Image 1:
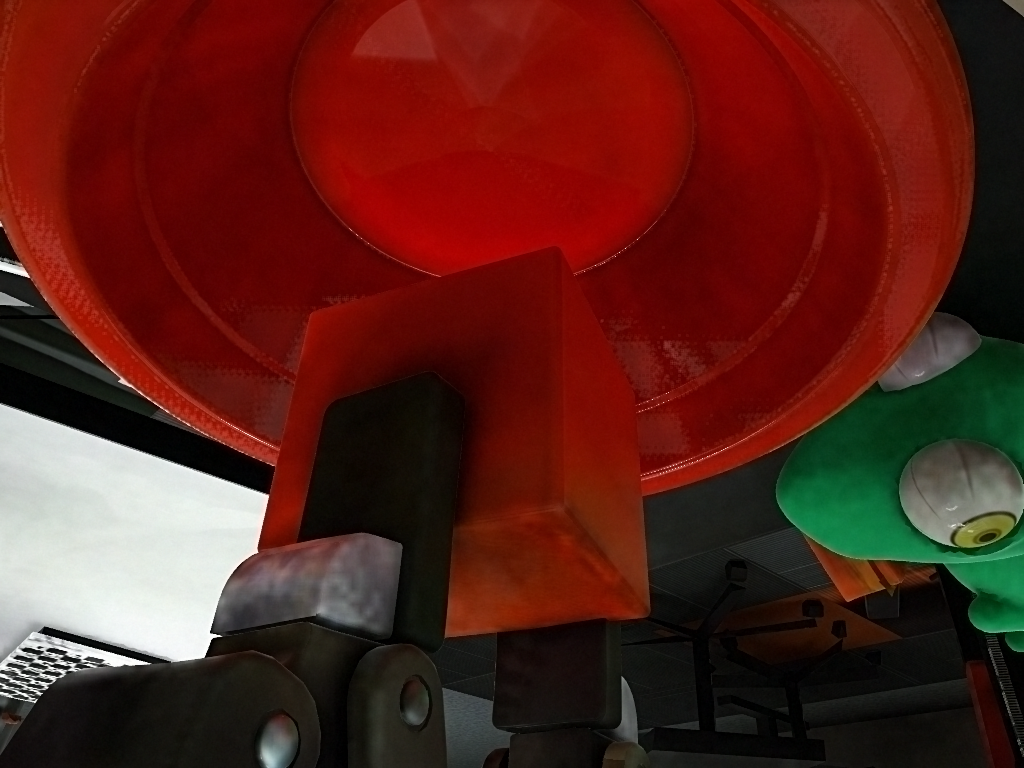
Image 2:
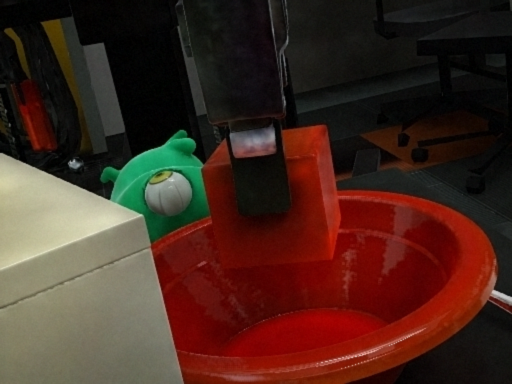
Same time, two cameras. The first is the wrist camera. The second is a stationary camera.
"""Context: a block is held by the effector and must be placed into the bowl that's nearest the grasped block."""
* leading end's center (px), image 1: (482, 353)
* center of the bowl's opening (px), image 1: (479, 313)
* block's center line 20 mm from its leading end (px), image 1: (476, 444)
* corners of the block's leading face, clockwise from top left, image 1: (308, 309), (559, 240), (635, 392), (427, 433)
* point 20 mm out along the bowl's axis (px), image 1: (471, 398)
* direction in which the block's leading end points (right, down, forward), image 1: [0.03, -0.82, 0.57]
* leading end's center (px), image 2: (284, 243)
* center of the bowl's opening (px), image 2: (287, 262)
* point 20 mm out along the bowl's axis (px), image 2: (280, 221)
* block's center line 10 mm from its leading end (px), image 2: (280, 223)
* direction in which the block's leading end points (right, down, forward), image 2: [0.18, 0.93, 0.31]
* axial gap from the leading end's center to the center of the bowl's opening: 8.4 mm
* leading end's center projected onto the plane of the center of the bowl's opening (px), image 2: (287, 260)
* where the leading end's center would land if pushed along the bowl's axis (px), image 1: (485, 319)
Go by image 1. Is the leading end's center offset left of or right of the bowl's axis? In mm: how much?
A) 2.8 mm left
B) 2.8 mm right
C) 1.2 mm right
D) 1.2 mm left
C
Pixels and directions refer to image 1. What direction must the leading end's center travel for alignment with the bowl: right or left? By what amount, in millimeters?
1.2 mm left
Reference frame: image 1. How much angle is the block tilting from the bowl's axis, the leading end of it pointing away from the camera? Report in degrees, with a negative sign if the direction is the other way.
0
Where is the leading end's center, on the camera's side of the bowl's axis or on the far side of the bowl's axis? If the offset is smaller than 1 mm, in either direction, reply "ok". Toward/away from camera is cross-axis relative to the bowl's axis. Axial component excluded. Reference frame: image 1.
far side
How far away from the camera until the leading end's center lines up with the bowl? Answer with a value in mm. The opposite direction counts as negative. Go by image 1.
-1.7
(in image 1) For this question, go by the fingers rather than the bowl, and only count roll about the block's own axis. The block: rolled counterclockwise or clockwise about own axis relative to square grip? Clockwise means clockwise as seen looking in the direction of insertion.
clockwise
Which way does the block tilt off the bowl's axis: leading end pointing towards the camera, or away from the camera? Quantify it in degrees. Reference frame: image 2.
1° towards
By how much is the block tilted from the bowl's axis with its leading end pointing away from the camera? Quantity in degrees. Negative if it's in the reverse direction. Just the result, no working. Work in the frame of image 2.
-1
